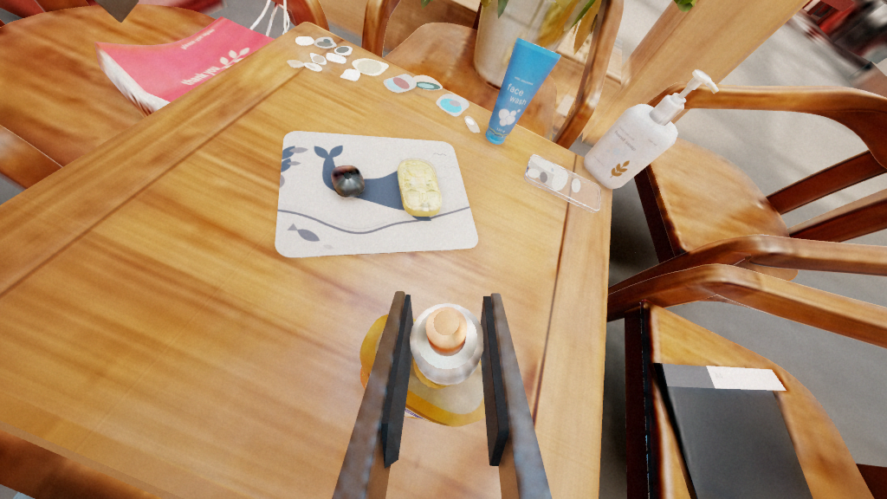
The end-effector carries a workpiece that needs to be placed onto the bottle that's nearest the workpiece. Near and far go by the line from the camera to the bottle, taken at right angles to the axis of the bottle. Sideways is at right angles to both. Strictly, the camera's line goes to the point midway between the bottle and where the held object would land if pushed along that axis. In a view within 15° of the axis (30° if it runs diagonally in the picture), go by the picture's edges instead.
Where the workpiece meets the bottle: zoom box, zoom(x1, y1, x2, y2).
zoom(370, 280, 490, 400)
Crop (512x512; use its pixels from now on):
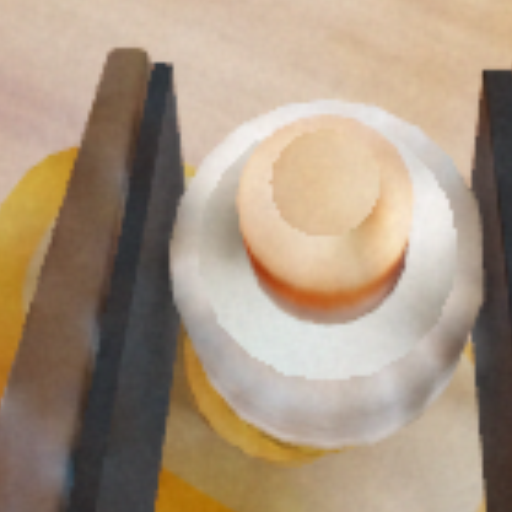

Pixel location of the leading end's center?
(329, 294)

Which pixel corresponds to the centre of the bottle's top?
(316, 331)

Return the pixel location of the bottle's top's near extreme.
(218, 391)

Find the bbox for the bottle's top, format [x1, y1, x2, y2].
[206, 218, 423, 454]

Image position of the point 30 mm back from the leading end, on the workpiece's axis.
(326, 205)

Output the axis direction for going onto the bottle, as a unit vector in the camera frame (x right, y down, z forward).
[-0.25, 0.46, 0.85]

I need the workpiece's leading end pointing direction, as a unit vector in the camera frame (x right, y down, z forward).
[0.02, 0.55, 0.83]

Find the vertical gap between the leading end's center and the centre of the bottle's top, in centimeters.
0.5 cm

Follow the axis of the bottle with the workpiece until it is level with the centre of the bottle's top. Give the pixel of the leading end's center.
(317, 302)

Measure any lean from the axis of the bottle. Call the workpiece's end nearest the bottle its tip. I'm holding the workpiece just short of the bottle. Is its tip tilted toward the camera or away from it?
Away from the camera.

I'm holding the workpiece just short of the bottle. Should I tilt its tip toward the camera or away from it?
Toward the camera.

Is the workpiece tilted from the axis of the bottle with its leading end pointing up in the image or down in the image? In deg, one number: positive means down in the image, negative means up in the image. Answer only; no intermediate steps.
12.3

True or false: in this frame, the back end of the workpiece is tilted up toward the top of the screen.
True

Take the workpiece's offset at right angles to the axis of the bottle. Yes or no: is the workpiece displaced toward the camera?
No

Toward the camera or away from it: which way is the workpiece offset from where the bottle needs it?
Away
